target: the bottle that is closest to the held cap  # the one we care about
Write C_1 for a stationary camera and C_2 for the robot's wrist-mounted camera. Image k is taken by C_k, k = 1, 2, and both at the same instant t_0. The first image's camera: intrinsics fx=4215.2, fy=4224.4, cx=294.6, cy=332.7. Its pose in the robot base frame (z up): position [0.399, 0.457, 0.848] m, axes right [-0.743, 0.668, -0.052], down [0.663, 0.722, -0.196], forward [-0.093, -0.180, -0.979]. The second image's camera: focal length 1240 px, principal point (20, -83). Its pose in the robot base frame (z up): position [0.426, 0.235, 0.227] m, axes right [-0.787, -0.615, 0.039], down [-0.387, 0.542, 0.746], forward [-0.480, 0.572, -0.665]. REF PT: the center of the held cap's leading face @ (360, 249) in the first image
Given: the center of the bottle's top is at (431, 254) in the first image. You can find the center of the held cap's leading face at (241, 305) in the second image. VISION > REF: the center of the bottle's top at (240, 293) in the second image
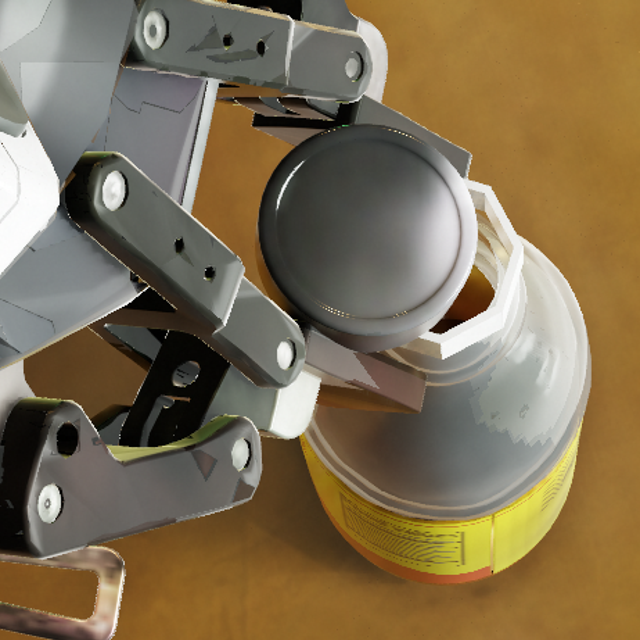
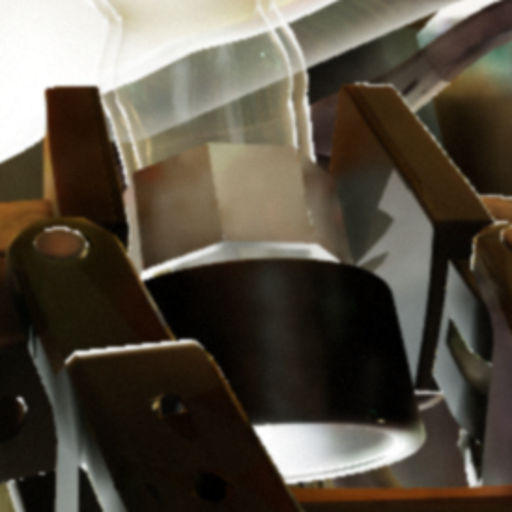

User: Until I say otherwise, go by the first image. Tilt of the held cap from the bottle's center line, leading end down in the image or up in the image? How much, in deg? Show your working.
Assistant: Leading end at (360, 249)
10 mm back along its center line: (365, 237)
If it were straight, that would be at (357, 236)
The difference has a component of 1.3 px down in the image
At about 5.97 px/mm, that's 1.3 / 5.97 = 0.2 mm
Its rear end leans asin(0.2 / 10) = 1° that way, so its leading end points up in the image
=> up, 1°
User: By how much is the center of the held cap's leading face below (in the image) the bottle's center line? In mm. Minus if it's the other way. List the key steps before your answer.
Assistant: Leading end at (360, 249), bottle at (431, 254)
Gap along the axis ≈ 6.7 mm
Pushed straight on, it lands at (361, 257)
Its miss has a component of 2.5 px down in the image
Scale that way ≈ 5.84 px/mm
Offset = 2.5 / 5.84 = 0.4 mm
=> +0.4
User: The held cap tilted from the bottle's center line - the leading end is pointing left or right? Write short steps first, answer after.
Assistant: Leading end at (360, 249)
10 mm back along its center line: (365, 237)
If it were straight, that would be at (357, 236)
The difference has a component of 7.5 px right
At about 6.1 px/mm, that's 7.5 / 6.1 = 1.2 mm
Its rear end leans asin(1.2 / 10) = 7° that way, so its leading end points left
=> left
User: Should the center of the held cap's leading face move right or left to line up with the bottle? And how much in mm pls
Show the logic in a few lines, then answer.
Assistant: Leading end at (360, 249), bottle at (431, 254)
Gap along the axis ≈ 6.7 mm
Pushed straight on, it lands at (361, 257)
Its miss has a component of 70.3 px left
Scale that way ≈ 5.96 px/mm
Offset = 70.3 / 5.96 = 11.8 mm
=> right, 11.8 mm
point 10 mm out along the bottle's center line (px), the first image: (430, 241)
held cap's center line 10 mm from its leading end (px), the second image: (254, 392)
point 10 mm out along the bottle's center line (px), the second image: (253, 369)
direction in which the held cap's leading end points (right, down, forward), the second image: [-0.04, -0.82, 0.57]
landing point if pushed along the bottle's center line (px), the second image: (233, 252)
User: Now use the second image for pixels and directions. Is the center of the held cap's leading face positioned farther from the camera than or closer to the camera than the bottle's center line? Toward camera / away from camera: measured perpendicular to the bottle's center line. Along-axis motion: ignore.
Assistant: closer
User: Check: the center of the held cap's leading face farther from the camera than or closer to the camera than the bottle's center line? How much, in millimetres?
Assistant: closer, 11.8 mm
